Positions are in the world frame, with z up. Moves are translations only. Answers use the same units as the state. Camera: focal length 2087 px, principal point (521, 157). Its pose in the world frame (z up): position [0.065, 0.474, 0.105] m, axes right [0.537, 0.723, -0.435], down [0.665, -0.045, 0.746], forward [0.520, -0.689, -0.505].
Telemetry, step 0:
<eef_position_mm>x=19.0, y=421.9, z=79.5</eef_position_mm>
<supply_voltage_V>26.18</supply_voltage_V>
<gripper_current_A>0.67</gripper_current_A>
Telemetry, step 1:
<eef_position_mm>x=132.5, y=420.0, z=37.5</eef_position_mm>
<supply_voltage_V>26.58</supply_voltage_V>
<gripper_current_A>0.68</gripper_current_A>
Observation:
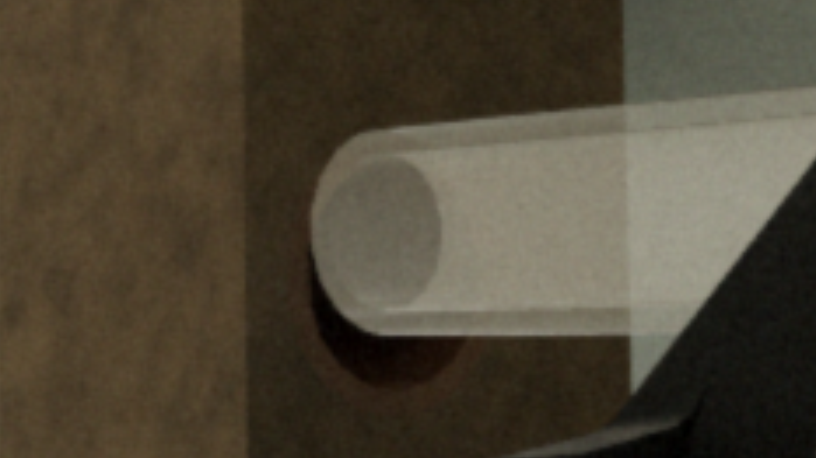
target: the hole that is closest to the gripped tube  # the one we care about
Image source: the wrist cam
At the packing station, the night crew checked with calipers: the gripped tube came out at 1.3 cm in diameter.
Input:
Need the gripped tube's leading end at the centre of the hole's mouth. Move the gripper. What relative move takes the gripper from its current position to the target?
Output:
x=7.3, y=-7.0, z=-2.6
